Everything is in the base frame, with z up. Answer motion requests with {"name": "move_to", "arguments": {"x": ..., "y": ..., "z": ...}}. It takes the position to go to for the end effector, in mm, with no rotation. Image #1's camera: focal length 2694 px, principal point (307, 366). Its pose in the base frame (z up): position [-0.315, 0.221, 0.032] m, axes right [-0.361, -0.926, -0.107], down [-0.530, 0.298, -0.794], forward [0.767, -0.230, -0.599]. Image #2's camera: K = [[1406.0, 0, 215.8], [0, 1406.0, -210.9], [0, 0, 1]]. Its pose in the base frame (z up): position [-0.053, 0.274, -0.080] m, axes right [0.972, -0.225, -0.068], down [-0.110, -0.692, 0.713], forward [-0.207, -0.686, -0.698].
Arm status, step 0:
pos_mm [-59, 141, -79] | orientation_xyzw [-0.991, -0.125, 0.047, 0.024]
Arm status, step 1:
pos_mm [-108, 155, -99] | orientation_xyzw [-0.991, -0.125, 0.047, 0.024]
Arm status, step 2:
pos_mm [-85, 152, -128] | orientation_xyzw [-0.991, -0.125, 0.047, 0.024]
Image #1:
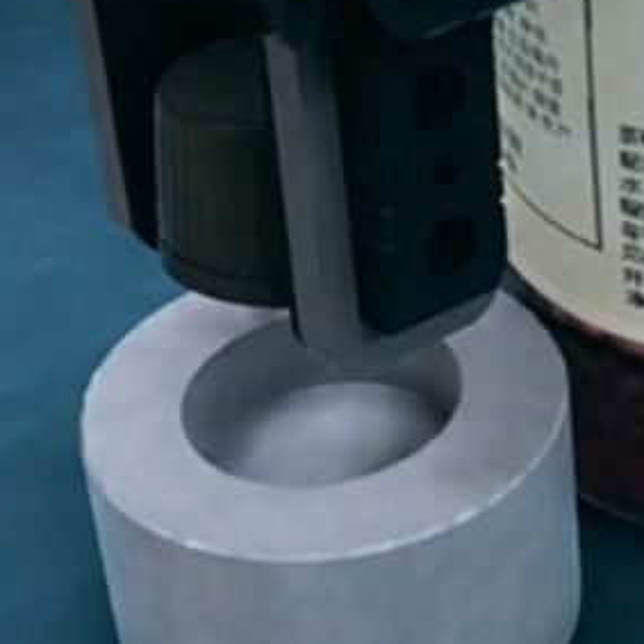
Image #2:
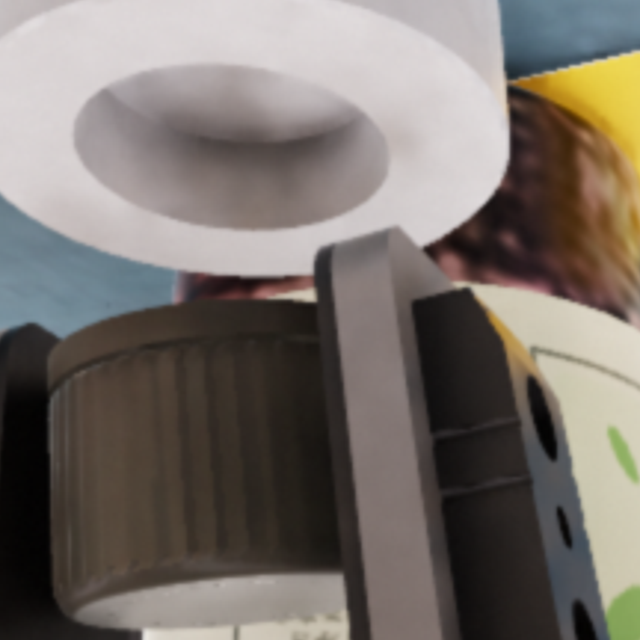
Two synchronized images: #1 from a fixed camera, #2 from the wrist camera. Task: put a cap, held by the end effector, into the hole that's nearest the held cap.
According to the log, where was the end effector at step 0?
[-59, 141, -79]
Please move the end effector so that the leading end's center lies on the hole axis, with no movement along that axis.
{"name": "move_to", "arguments": {"x": -85, "y": 152, "z": -128}}
